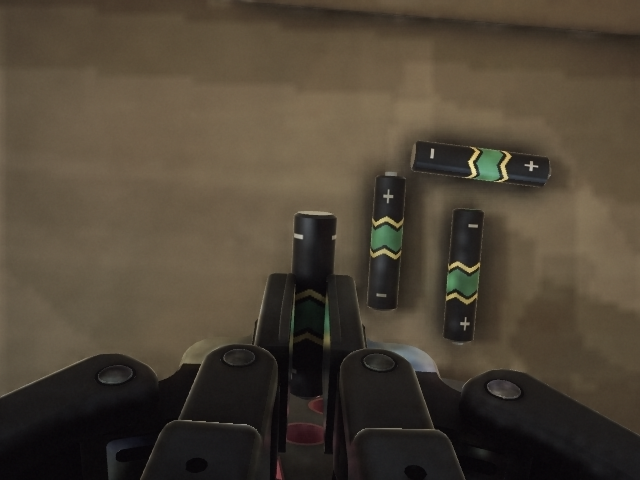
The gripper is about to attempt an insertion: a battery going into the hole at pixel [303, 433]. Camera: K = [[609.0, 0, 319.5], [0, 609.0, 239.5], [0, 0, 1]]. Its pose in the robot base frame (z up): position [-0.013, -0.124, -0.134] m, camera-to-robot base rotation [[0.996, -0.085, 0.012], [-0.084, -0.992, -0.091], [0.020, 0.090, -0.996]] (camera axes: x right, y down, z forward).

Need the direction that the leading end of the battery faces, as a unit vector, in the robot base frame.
[-0.13, -0.99, -0.06]
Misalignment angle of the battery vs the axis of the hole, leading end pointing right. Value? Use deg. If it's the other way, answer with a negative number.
1
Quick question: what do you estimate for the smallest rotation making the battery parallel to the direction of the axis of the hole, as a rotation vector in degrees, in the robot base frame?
[-4, 1, -1]
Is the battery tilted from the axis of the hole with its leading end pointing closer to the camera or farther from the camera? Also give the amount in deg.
farther, 4°
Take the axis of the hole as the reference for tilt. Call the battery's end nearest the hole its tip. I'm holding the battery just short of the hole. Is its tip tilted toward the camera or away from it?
Away from the camera.
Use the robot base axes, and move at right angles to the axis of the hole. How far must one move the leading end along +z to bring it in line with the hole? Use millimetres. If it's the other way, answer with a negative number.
7.2
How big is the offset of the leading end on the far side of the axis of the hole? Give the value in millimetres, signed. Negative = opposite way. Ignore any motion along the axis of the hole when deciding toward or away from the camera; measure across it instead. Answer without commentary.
7.2
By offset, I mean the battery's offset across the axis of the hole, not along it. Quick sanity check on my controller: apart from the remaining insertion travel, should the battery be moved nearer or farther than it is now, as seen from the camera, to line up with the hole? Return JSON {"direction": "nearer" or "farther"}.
{"direction": "nearer"}
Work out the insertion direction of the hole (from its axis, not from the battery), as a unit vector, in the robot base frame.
[-0.16, -0.99, 0.00]
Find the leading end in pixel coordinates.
(306, 396)
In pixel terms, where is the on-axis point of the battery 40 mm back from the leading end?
(314, 228)
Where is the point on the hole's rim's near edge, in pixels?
(303, 443)
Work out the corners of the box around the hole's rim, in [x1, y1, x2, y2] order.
[280, 424, 327, 443]
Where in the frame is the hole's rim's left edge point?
(280, 431)
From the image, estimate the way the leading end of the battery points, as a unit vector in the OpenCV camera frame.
[-0.05, 0.99, 0.15]
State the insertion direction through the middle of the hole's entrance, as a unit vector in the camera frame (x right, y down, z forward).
[-0.07, 0.99, 0.09]
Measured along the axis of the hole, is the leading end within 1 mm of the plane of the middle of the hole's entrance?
no
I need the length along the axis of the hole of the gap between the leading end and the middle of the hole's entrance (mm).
5.9 mm
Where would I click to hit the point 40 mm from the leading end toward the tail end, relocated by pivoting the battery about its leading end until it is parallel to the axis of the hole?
(318, 227)
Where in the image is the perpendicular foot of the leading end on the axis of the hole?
(305, 407)
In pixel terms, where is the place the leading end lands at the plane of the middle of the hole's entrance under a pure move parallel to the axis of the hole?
(304, 421)
